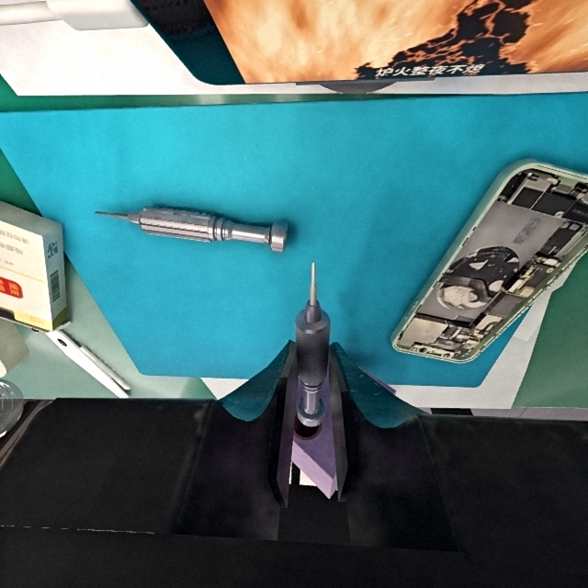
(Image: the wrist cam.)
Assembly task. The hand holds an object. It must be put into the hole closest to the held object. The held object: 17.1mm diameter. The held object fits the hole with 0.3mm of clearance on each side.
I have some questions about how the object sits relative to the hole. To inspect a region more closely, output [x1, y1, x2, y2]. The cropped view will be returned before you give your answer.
[250, 350, 380, 480]
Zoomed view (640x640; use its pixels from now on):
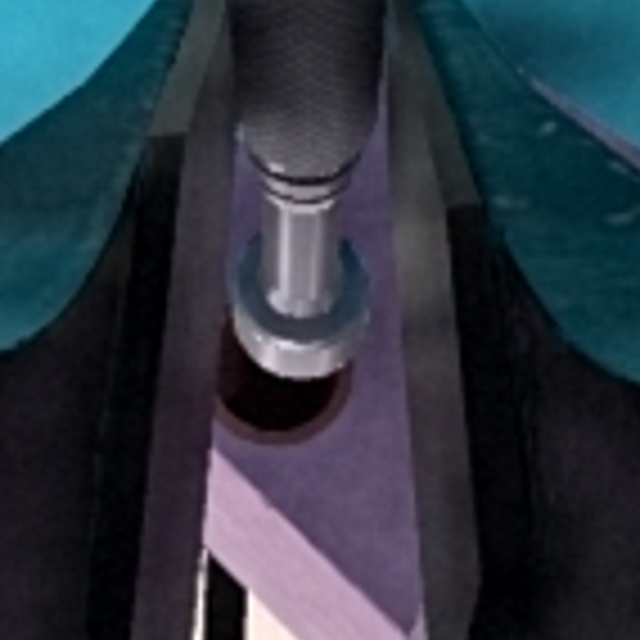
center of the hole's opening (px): (274, 364)
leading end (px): (300, 314)
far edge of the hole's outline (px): (275, 301)
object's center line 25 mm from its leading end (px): (302, 206)
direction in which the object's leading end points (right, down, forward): [0.03, 0.77, 0.63]
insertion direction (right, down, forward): [0.03, 0.77, 0.64]
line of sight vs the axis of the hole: 25.7°
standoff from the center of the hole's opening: 17.8 mm
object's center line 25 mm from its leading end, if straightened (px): (302, 206)
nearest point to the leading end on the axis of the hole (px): (274, 298)
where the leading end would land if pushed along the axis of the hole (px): (299, 380)

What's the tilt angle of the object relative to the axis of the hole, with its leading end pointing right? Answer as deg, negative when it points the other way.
0.0

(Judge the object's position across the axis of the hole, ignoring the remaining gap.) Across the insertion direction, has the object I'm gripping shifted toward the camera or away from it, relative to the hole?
It has shifted toward the camera.
